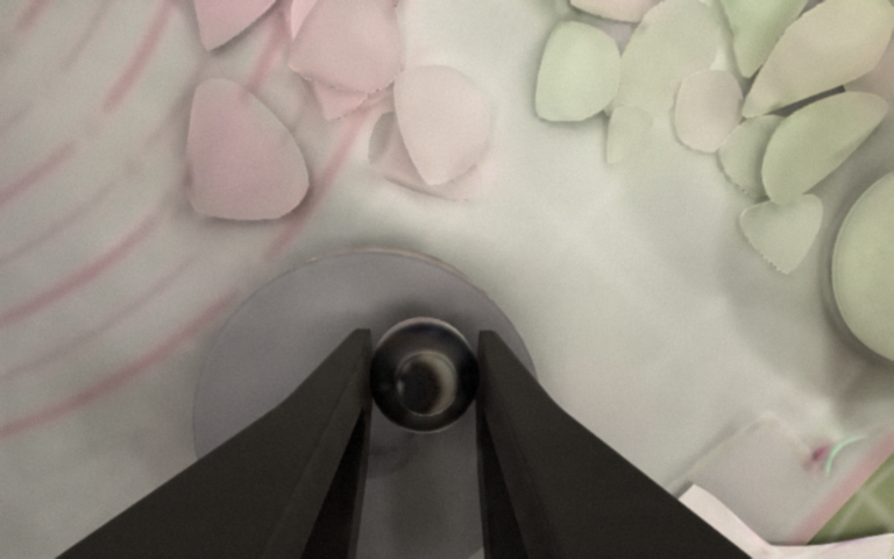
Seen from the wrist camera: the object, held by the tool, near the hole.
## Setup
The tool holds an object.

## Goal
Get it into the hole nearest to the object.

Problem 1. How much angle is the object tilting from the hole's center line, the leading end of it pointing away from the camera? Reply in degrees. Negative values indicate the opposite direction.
10
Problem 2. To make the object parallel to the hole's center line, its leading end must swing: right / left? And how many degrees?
1° left
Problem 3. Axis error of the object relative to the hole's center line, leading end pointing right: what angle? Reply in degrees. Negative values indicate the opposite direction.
1
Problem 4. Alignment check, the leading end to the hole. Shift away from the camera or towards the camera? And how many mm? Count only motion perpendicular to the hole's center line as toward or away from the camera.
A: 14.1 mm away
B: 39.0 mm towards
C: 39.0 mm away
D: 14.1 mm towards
A
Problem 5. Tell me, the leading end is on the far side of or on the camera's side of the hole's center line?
Camera's side
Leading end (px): (422, 369)
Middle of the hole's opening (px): (370, 426)
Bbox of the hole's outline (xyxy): [315, 373, 424, 478]
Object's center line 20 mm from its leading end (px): (424, 378)
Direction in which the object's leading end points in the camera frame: [-0.06, 0.07, 1.00]
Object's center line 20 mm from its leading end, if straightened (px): (425, 398)
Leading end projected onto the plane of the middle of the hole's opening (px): (422, 364)
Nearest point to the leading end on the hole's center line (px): (369, 433)
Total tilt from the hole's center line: 10°
